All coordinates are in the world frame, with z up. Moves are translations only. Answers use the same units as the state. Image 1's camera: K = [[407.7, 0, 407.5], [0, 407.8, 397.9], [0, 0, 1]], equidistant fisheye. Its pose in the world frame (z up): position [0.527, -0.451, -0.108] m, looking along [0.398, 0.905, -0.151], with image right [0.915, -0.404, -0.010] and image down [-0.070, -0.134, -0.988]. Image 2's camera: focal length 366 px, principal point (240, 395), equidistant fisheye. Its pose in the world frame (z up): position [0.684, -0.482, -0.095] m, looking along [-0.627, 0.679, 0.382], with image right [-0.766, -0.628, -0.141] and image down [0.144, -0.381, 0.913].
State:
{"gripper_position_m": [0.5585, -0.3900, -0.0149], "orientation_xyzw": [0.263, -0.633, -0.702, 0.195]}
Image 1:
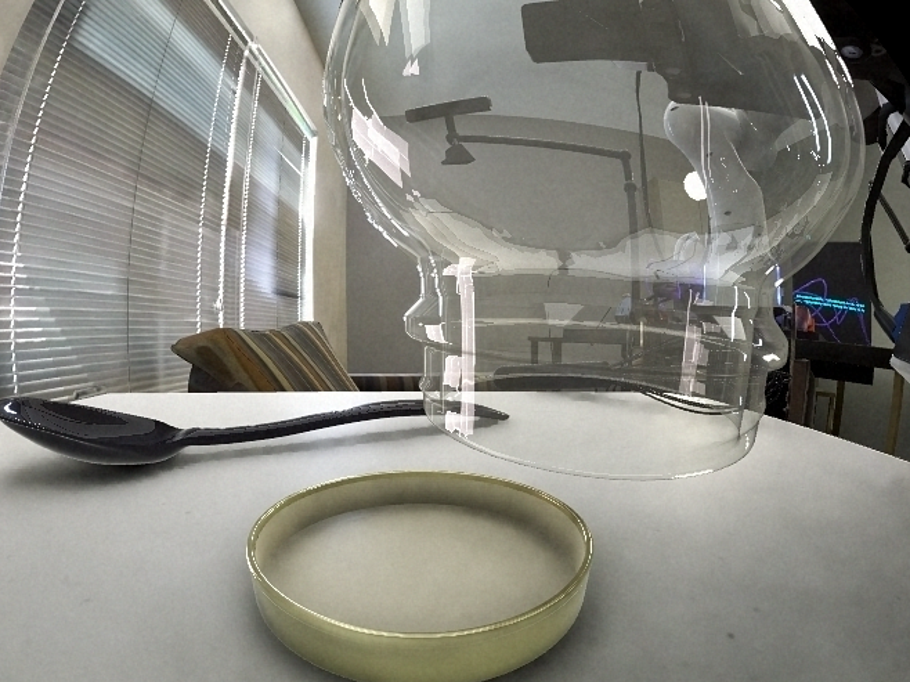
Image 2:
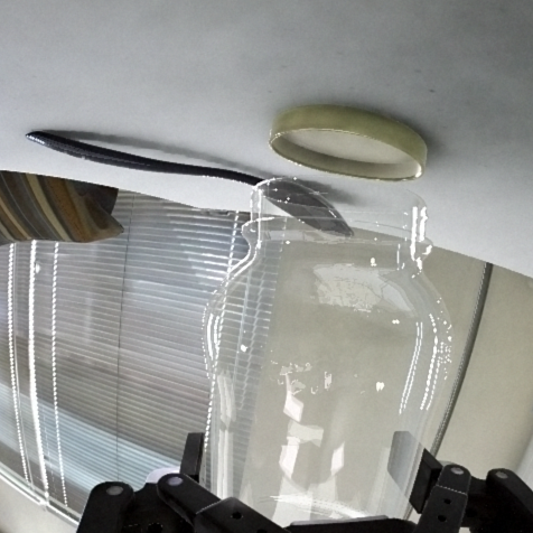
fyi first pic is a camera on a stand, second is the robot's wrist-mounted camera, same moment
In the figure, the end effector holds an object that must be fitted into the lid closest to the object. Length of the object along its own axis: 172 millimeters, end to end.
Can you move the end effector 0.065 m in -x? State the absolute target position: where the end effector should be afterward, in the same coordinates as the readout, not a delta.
[0.4935, -0.3900, -0.0149]
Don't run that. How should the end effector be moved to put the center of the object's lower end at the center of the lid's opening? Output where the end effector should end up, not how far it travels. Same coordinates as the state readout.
[0.5339, -0.3722, -0.0382]
